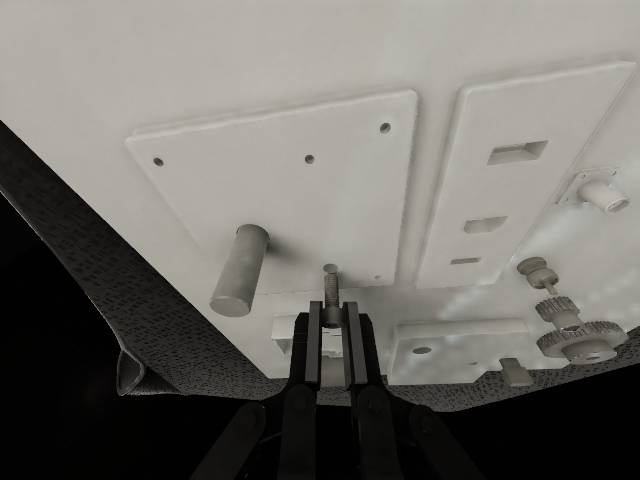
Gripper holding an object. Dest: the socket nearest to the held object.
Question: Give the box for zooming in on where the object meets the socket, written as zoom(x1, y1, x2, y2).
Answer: zoom(290, 250, 390, 350)
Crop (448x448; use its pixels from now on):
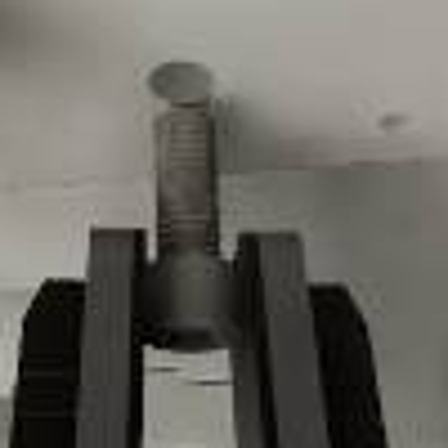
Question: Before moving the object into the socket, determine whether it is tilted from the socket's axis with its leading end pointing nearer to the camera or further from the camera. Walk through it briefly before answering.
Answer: Leading end at (184, 121)
20 mm back along its center line: (189, 268)
If it were straight, that would be at (188, 257)
The difference has a component of 13.8 px further from the camera
At about 4.2 px/mm, that's 13.8 / 4.2 = 3.3 mm
Its rear end leans asin(3.3 / 20) = 9° that way, so its leading end points nearer to the camera
=> nearer
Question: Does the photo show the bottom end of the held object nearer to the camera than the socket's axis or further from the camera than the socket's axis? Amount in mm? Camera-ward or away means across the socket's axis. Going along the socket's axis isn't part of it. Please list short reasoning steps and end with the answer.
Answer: Leading end at (184, 121), socket at (181, 82)
Gap along the axis ≈ 5.1 mm
Pushed straight in, it lands at (183, 91)
Its miss has a component of 8.8 px further from the camera
Scale that way ≈ 4.59 px/mm
Offset = 8.8 / 4.59 = 1.9 mm
=> further, 1.9 mm
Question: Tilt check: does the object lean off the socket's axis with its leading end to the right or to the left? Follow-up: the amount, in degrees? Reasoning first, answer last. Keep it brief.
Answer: Leading end at (184, 121)
20 mm back along its center line: (189, 268)
If it were straight, that would be at (188, 257)
The difference has a component of 0.6 px to the right
At about 8.26 px/mm, that's 0.6 / 8.26 = 0.1 mm
Its rear end leans asin(0.1 / 20) = 0° that way
=> 0°
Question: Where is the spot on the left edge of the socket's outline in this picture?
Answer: (149, 83)
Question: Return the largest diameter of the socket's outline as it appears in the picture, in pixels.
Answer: 65 px
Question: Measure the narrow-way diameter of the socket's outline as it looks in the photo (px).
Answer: 41 px
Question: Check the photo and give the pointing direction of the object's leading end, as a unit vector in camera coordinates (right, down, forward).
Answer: [0.00, -0.80, 0.60]
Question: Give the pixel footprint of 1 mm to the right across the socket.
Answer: 7.3
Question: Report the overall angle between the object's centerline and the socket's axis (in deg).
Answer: 9°
